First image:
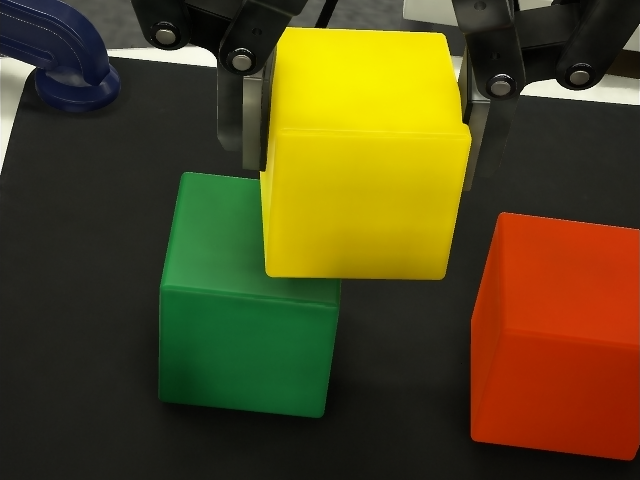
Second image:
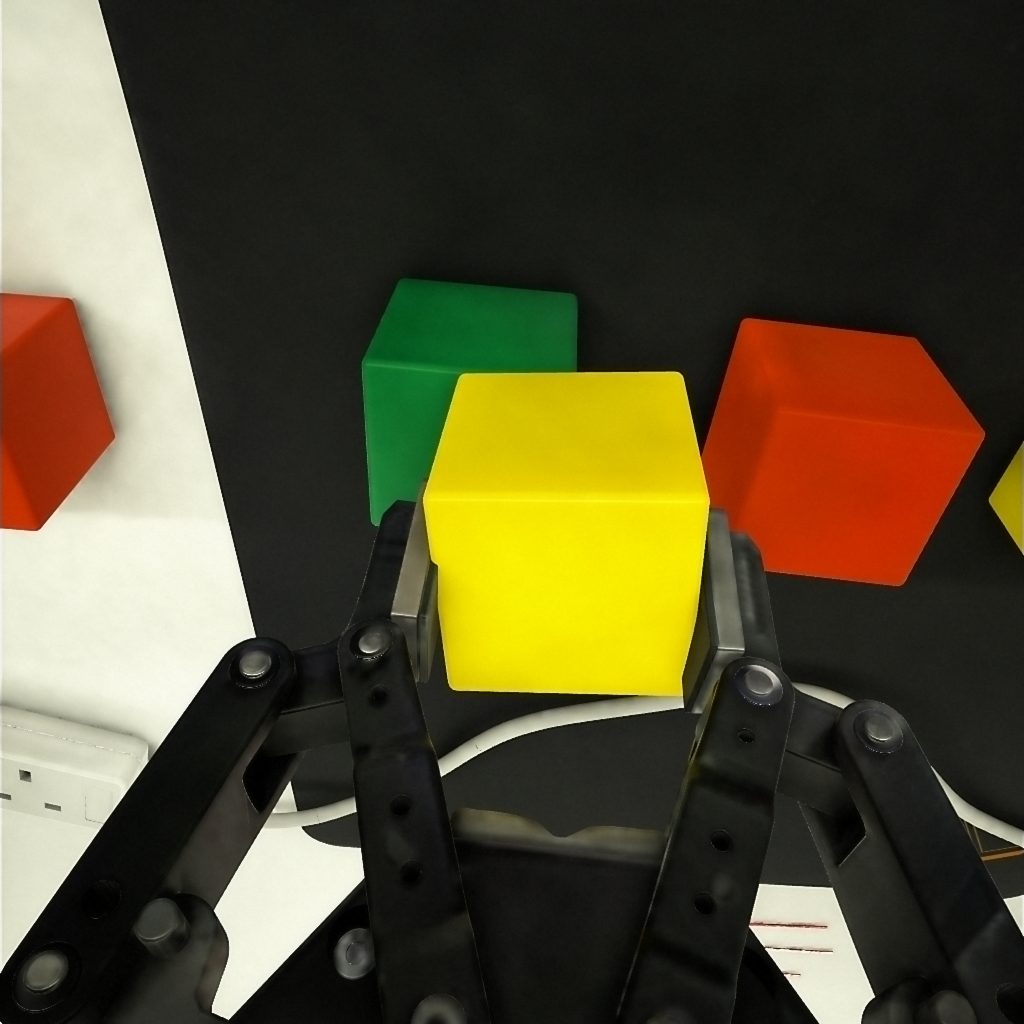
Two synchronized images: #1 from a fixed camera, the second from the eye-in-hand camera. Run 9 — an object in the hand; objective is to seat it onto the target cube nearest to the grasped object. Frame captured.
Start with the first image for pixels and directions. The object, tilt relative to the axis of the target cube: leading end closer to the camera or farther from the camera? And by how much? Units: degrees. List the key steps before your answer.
Leading end at (348, 222)
30 mm back along its center line: (358, 138)
If it were straight, that would be at (360, 142)
The difference has a component of 3.8 px farther from the camera
At about 2.36 px/mm, that's 3.8 / 2.36 = 1.6 mm
Its tail end leans asin(1.6 / 30) = 3° that way, so its leading end points closer to the camera
=> Closer, 3 deg

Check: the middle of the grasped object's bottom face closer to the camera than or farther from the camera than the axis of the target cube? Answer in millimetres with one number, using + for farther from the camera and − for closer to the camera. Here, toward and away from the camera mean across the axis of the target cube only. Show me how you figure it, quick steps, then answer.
The first image: leading end at (348, 222), target cube at (257, 235)
The second image: leading end at (570, 465), target cube at (465, 460)
Let g be the gap along the axis, d the offset away from the first image's camera, and s the offset to the right in the first image
s ≈ 25.4 mm
In the first image it looks 5.8 mm out along the axis: 0.72 g + 0.69 d - 0.03 s = 5.8
In the second image it looks -3.8 mm out along the axis: 0.58 g - 0.81 d - 0.09 s = -3.8
Solving: g = 4.3 mm, d = 5.0 mm
=> 5.0

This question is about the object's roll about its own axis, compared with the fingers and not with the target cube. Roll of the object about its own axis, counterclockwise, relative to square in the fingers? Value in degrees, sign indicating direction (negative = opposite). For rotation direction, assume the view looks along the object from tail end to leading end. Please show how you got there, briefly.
Across its leading end, its midline runs from (262, 220) to (433, 224)
Square in the fingers, that would run from (262, 214) to (433, 230)
So it's rolled about 7° counterclockwise
=> 7

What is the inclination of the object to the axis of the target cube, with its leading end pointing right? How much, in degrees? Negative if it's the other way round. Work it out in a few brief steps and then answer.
Leading end at (348, 222)
30 mm back along its center line: (358, 138)
If it were straight, that would be at (360, 142)
The difference has a component of 1.7 px left
At about 3.68 px/mm, that's 1.7 / 3.68 = 0.5 mm
Its tail end leans asin(0.5 / 30) = 1° that way, so its leading end points right
=> 1

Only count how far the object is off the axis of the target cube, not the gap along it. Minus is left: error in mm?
25.4 mm

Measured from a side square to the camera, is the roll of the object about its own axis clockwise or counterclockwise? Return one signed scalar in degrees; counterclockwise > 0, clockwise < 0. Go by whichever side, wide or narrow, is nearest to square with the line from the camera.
10

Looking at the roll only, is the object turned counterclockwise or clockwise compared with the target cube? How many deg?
Counterclockwise, 7 deg

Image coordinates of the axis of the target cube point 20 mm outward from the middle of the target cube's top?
(261, 183)

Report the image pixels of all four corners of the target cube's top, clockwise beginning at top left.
(181, 168), (347, 186), (339, 307), (158, 288)

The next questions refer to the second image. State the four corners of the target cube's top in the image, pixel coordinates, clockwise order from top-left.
(359, 361), (577, 380), (555, 545), (369, 528)

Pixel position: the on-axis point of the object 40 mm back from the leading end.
(567, 572)

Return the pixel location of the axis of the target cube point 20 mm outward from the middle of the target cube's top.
(455, 511)

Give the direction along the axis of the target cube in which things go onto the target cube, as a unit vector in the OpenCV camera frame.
[0.07, -0.62, 0.78]

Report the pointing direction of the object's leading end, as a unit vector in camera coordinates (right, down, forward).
[0.08, -0.58, 0.81]

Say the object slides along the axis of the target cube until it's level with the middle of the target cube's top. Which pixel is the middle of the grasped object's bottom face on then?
(570, 454)

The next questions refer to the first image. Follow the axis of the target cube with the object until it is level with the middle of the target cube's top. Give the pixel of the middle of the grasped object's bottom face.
(346, 233)

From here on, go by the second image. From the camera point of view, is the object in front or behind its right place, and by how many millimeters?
In front, 5.0 mm

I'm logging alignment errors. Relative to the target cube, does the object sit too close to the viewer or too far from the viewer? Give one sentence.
It sits too close to the viewer.
